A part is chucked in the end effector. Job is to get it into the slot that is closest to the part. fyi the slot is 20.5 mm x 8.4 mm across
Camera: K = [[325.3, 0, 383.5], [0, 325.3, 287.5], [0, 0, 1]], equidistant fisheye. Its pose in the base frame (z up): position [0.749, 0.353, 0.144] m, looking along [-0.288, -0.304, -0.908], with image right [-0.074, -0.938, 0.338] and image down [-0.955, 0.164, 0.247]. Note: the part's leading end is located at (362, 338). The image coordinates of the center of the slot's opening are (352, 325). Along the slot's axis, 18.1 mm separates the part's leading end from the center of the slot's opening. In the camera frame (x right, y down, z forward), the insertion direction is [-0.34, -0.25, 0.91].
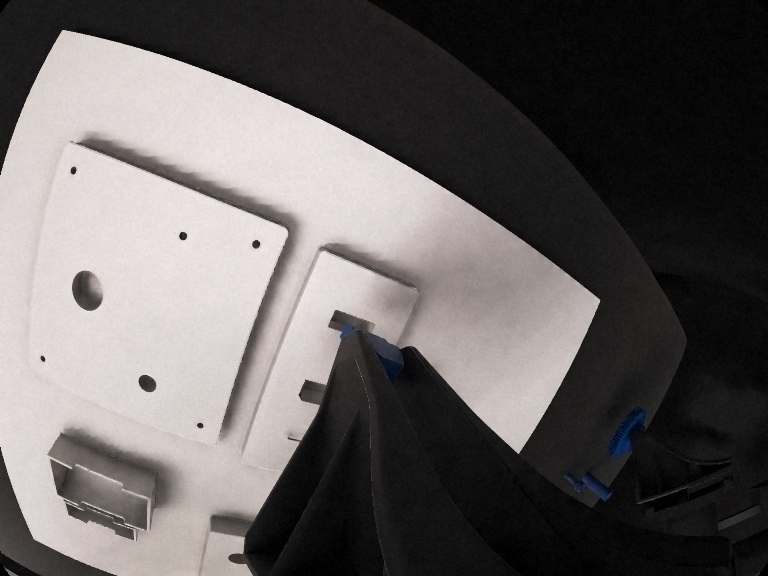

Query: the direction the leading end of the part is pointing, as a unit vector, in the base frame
[0.04, -0.01, -1.00]
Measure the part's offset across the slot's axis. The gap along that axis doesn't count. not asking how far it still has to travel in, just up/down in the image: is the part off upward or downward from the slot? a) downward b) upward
b
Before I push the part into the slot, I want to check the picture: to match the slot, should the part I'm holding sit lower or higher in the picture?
lower
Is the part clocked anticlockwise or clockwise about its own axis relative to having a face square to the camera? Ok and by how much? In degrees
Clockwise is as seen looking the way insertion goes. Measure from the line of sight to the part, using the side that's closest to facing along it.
anticlockwise, 30 degrees
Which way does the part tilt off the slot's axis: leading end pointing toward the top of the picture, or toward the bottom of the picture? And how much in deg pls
up, 2 degrees
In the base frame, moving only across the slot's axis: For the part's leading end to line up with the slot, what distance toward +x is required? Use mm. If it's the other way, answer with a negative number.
-1.7
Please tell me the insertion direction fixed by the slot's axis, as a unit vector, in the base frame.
[0.00, 0.00, -1.00]
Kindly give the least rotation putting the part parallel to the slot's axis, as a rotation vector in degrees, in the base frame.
[0, 2, 0]
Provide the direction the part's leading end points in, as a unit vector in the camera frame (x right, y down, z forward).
[-0.34, -0.29, 0.90]
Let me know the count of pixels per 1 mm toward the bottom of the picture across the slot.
2.1
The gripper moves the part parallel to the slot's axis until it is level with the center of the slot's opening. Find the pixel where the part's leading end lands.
(351, 322)
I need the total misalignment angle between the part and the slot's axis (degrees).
2 degrees
